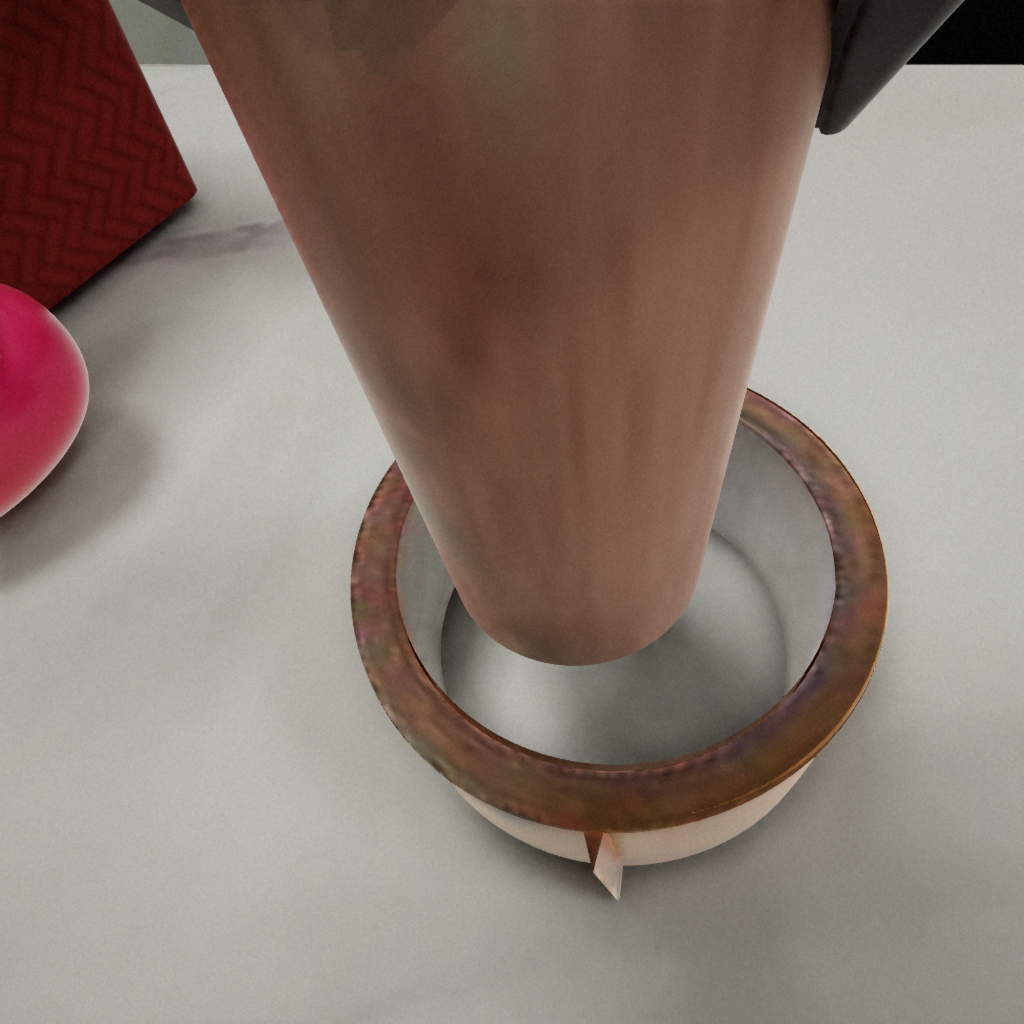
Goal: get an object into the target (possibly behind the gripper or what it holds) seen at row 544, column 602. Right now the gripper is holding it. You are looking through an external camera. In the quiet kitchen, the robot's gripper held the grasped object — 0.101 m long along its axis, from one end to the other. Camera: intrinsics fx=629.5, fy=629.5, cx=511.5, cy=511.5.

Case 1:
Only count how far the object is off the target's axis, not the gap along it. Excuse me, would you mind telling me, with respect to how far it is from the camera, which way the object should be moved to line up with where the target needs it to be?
Farther from the camera
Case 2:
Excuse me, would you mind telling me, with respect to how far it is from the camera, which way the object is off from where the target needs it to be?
Too near the camera
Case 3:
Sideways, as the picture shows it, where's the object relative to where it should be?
Too far left
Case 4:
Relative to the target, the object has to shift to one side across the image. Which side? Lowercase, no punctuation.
right
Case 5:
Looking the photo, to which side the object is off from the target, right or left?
Left
